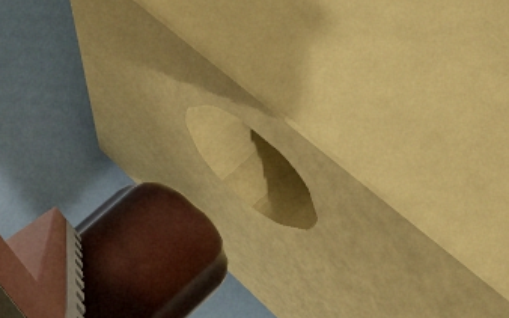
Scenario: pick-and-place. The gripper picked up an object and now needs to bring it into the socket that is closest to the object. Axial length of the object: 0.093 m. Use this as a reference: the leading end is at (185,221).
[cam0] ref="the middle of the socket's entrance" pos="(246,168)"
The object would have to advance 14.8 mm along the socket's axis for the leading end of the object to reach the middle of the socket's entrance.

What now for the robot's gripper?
Swing the object's tail end 11° away from the camera, pivoting on its leading end. Move the object 2.2 mm towards the camera. Then slide it straight in.
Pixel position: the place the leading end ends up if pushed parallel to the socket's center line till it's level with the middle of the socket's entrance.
(243,170)
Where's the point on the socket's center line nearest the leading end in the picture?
(188,220)
